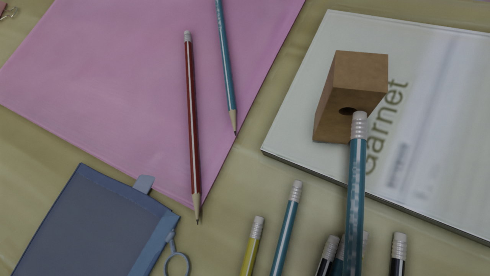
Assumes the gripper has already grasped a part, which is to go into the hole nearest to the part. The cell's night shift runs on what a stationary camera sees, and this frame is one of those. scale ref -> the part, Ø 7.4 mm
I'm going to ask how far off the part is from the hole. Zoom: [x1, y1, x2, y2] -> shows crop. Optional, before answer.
[310, 90, 410, 190]
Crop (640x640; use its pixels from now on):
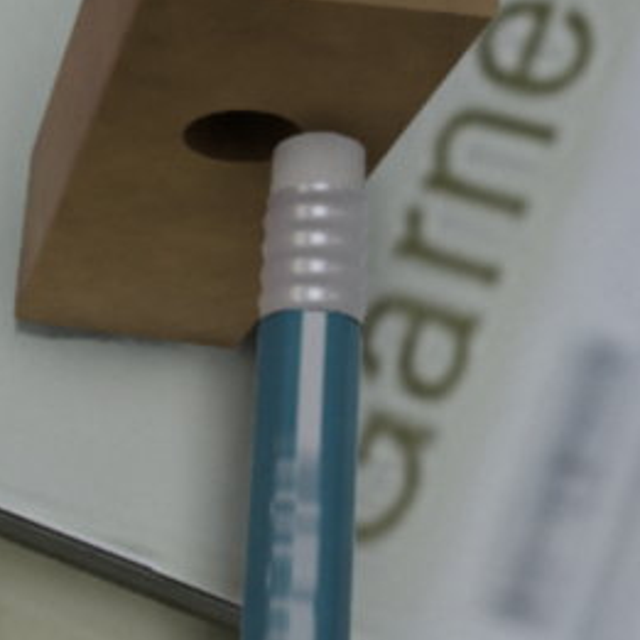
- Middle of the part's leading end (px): (319, 145)
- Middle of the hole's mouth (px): (242, 137)
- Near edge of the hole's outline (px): (243, 109)
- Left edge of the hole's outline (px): (182, 136)
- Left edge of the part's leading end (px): (273, 145)
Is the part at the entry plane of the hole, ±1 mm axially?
Yes
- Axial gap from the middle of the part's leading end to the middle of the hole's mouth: 0.5 mm
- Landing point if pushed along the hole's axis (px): (319, 140)
